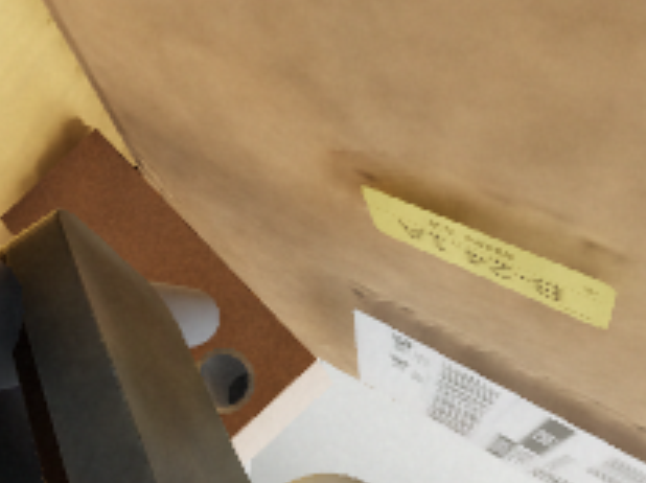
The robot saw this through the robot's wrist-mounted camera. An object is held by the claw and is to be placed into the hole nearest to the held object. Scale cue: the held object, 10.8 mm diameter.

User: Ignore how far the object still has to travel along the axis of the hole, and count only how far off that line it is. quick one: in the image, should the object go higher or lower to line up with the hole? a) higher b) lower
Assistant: b
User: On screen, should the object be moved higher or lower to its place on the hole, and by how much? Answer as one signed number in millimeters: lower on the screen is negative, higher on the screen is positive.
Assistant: -8.3 mm
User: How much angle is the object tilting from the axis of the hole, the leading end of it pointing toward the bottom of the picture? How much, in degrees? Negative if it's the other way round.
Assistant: -12
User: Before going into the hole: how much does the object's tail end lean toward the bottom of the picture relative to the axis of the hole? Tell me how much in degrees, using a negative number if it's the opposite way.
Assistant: 12
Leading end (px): [192, 316]
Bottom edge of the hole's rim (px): [223, 407]
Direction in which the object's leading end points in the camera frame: [0.23, 0.10, 0.97]
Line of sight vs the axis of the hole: 13°
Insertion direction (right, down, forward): [0.28, 0.29, 0.92]
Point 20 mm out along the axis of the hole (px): [203, 368]
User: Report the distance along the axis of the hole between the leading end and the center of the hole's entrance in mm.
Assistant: Can't tell exactly when looking along the axis: probably 16 to 35 mm. A look from the side would help.
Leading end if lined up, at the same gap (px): [188, 360]
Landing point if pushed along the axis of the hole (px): [226, 343]
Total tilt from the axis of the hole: 12°
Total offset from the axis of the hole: 8.3 mm
